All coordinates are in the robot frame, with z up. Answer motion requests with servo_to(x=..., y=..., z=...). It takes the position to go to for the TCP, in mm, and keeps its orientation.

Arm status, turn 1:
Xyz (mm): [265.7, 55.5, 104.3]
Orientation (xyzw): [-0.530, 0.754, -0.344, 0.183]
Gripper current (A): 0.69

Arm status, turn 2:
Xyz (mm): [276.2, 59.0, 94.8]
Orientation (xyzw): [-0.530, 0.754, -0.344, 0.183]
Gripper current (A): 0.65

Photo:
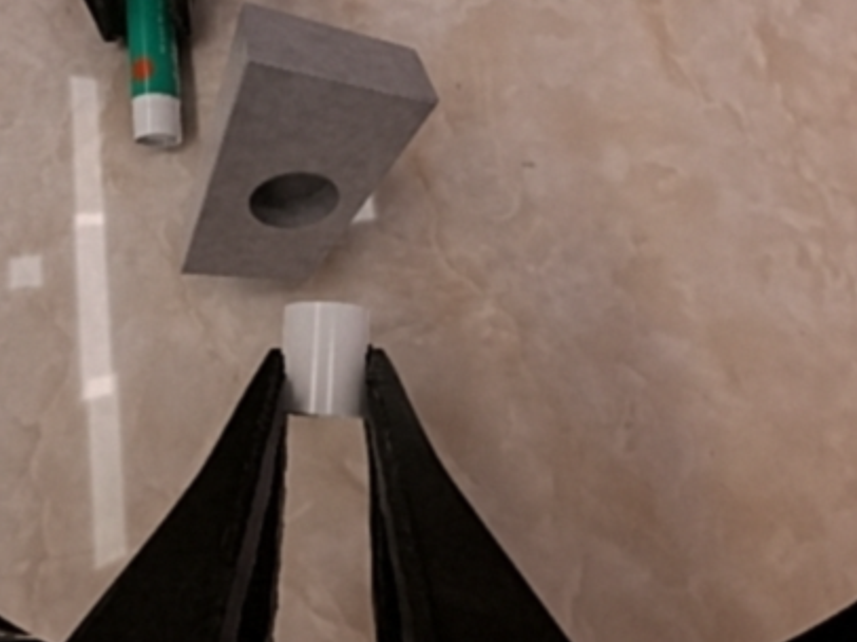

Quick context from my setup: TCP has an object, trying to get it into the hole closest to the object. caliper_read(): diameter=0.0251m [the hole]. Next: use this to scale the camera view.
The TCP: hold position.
servo_to(x=276.2, y=59.0, z=94.8)
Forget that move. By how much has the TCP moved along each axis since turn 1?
[10.5, 3.5, -9.5]
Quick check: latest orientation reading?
[-0.530, 0.754, -0.344, 0.183]
